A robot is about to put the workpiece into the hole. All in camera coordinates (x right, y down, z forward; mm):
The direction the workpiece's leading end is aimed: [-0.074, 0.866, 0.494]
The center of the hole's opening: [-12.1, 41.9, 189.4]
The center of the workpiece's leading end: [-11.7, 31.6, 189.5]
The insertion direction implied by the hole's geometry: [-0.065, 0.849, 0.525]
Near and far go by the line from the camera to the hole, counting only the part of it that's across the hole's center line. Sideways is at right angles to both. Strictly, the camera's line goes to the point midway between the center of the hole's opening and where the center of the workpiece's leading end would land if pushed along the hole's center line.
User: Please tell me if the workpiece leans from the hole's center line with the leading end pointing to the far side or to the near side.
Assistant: near side
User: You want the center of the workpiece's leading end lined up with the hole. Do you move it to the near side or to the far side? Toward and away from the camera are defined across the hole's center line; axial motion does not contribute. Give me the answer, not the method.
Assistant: near side
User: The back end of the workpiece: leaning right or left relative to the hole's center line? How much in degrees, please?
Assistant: 1 deg right
